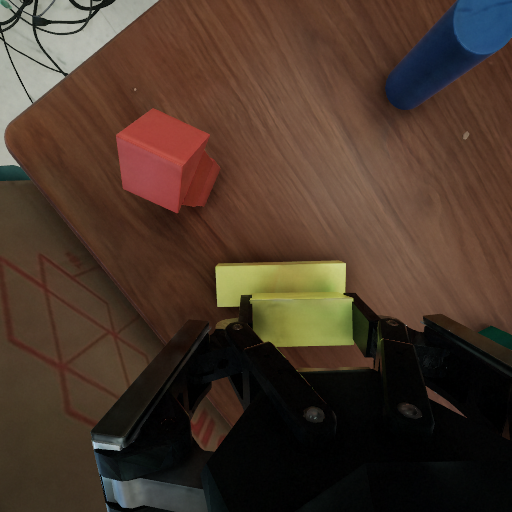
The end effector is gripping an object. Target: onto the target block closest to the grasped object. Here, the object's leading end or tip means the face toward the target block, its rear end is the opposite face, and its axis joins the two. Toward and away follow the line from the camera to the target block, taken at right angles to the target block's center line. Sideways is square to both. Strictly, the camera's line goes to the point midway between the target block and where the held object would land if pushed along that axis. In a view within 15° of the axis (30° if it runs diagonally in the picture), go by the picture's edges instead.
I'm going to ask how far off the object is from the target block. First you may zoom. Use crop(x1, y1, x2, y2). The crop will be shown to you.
crop(150, 170, 460, 480)
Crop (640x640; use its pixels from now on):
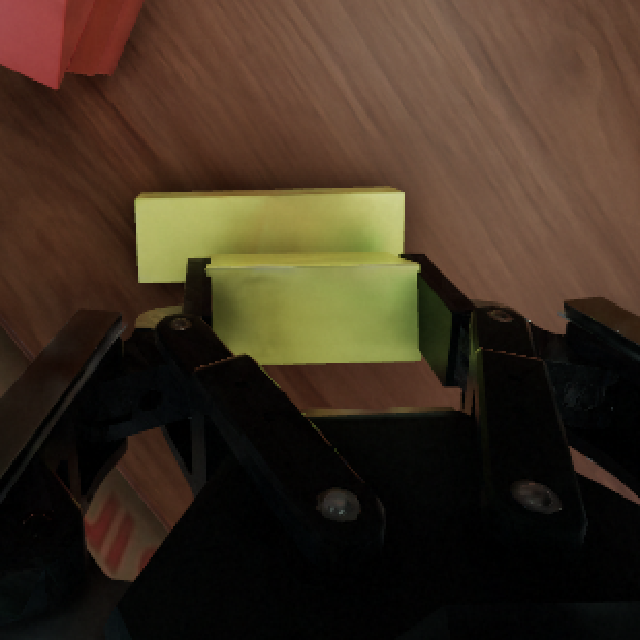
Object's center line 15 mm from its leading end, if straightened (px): (305, 311)
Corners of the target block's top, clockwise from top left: (133, 198), (405, 191), (403, 277), (138, 284)
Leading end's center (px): (297, 293)
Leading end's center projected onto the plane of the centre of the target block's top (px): (295, 290)
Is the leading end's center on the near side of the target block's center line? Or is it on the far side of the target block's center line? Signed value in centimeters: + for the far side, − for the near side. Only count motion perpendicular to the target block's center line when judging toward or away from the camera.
+2.0
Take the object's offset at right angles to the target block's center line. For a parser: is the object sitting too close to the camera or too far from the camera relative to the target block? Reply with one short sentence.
It is too far from the camera.
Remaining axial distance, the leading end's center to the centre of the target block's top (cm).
Unclear at this size: about 0 to 1 cm. A closer look would help.
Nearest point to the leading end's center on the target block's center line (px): (271, 241)
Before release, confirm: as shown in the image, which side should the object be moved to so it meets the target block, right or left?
Left
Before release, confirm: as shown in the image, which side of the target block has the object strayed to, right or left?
Right
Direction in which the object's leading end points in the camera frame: [-0.02, -0.01, 1.00]
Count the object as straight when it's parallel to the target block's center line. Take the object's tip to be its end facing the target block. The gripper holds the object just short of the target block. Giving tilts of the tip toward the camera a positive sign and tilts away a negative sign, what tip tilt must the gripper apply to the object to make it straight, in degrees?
+7°
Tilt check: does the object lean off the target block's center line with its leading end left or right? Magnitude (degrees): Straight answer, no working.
3° left
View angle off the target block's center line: 16°
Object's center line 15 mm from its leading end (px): (305, 304)
